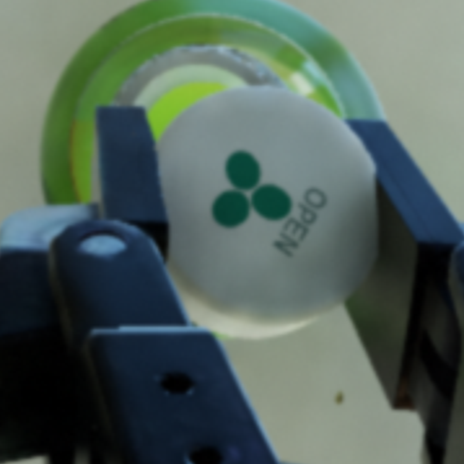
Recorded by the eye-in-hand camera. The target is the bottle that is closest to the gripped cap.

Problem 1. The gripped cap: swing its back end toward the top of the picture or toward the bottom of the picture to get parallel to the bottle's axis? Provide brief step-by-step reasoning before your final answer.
Lower end at (241, 224)
10 mm back along its center line: (254, 210)
If it were straight, that would be at (240, 224)
The difference has a component of 13.6 px toward the top of the picture
At about 7.97 px/mm, that's 13.6 / 7.97 = 1.7 mm
Its back end leans asin(1.7 / 10) = 10° that way, so its lower end points toward the bottom of the picture
Answer: Down

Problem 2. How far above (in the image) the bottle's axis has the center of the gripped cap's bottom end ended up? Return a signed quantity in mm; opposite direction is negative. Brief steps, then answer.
Lower end at (241, 224), bottle at (198, 134)
Gap along the axis ≈ 7.1 mm
Pushed straight on, it lands at (241, 225)
Its miss has a component of 90.9 px toward the bottom of the picture
Scale that way ≈ 7.08 px/mm
Offset = 90.9 / 7.08 = 12.8 mm
Answer: -12.8

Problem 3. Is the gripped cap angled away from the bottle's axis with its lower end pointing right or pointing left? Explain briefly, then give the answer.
Lower end at (241, 224)
10 mm back along its center line: (254, 210)
If it were straight, that would be at (240, 224)
The difference has a component of 14.5 px right
At about 7.97 px/mm, that's 14.5 / 7.97 = 1.8 mm
Its back end leans asin(1.8 / 10) = 10° that way, so its lower end points left
Answer: Left
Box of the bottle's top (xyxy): [113, 51, 285, 221]
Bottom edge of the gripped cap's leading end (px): (249, 339)
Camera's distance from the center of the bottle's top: 17.8 cm
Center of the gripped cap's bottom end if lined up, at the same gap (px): (195, 130)
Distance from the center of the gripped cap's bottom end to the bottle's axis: 14.0 mm
